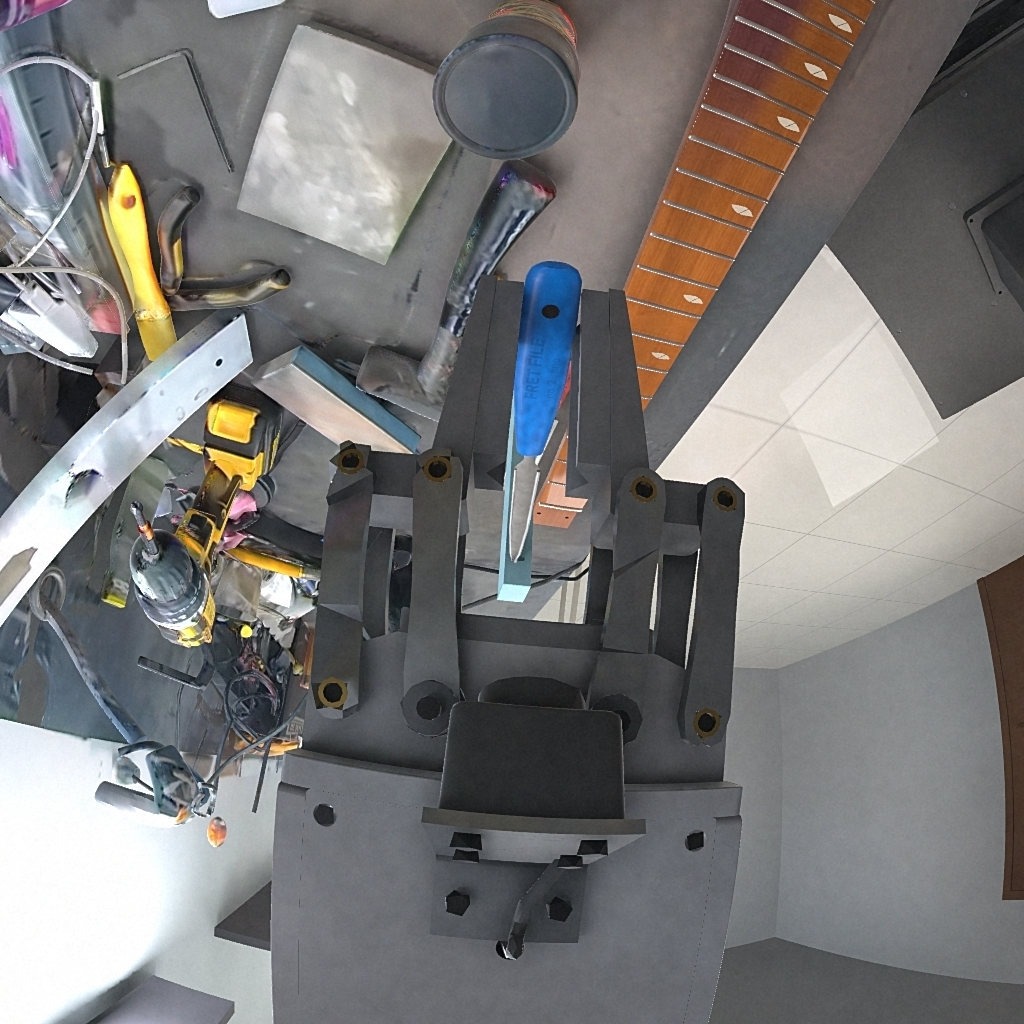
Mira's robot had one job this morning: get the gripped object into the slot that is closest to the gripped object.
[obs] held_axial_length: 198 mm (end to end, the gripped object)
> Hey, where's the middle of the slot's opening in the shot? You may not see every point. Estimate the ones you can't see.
(517, 558)
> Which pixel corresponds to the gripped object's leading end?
(514, 561)
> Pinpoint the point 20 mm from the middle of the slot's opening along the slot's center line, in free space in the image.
(523, 544)
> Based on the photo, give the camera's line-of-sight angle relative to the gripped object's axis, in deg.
23
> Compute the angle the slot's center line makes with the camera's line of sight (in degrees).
24
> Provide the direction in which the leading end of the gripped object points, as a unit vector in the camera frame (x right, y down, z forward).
[-0.05, 0.48, 0.88]
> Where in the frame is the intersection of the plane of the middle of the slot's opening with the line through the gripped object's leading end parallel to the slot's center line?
(513, 561)
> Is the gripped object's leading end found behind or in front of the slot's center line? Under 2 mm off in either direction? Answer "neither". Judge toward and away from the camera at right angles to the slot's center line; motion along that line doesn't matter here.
in front
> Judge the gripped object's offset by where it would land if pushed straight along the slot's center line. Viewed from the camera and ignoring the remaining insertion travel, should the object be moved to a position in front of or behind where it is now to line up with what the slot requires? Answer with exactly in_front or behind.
behind
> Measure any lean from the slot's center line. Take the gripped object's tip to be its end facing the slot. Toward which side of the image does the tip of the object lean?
Right
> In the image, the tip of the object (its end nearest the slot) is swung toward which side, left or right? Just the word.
right
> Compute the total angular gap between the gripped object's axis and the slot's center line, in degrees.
5
